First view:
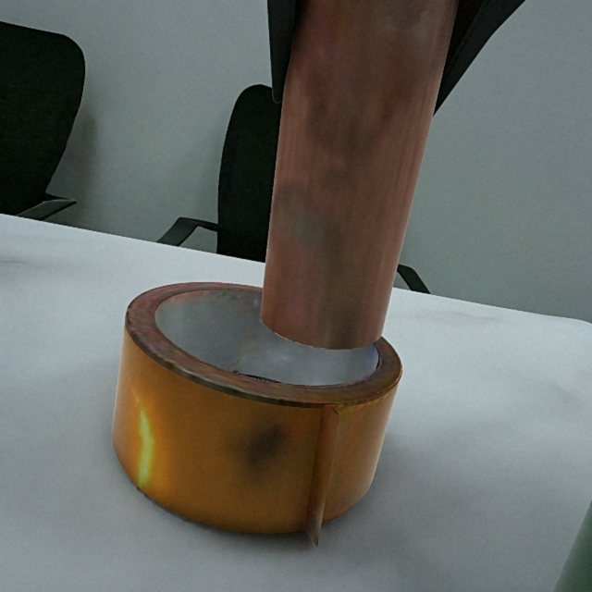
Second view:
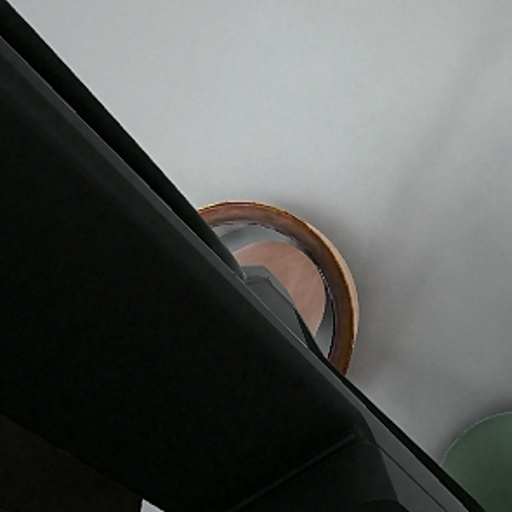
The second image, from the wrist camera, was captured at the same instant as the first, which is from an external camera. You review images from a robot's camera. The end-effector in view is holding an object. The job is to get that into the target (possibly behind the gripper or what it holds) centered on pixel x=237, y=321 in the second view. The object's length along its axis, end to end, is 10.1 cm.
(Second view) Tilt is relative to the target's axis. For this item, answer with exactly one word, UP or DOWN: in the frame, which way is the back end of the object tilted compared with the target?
DOWN
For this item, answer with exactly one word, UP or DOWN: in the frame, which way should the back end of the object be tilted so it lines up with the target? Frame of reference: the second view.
UP
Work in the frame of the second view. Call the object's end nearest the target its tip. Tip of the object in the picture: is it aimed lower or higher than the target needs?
higher
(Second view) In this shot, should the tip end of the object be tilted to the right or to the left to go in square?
It should be tilted to the left.
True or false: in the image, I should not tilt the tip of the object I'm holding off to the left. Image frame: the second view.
False
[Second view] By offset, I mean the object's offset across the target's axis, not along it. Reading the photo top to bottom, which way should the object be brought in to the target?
Toward the bottom
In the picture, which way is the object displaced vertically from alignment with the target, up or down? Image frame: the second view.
Up
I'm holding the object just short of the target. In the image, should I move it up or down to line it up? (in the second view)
down
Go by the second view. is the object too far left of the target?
no
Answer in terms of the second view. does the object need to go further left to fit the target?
yes
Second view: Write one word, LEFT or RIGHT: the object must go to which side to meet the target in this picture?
LEFT
